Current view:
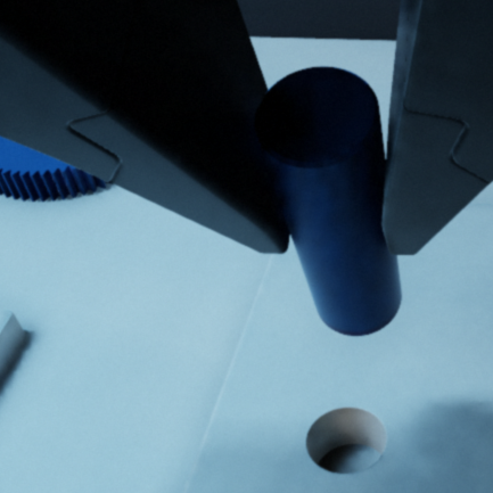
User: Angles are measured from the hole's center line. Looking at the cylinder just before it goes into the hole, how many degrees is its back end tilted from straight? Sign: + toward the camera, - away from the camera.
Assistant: +17°
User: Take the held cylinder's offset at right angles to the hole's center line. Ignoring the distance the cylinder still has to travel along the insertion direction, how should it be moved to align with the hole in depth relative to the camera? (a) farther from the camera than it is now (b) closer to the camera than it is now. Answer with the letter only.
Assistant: b
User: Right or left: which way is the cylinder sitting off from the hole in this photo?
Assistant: right
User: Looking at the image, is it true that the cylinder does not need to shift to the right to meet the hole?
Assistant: Yes
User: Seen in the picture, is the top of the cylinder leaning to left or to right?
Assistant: left
